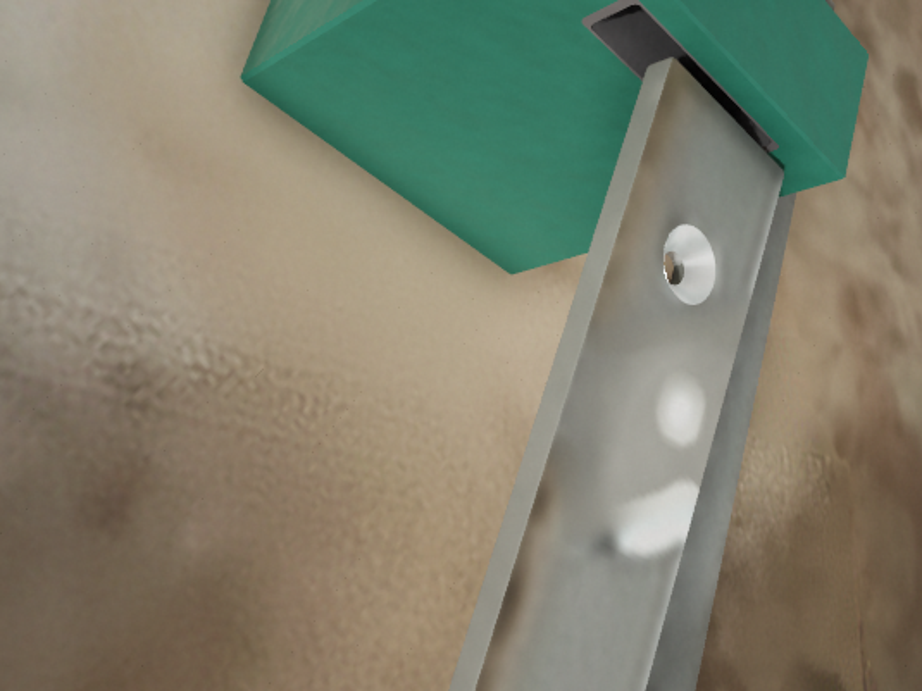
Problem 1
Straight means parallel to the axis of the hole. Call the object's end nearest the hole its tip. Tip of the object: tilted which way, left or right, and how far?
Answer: 3° to the right
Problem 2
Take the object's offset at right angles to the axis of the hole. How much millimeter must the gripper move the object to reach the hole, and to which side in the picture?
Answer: 5.1 mm to the left
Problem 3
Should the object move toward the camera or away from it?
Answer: toward
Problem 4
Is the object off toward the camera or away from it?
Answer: away
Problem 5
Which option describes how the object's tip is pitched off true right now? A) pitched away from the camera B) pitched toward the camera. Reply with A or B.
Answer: B
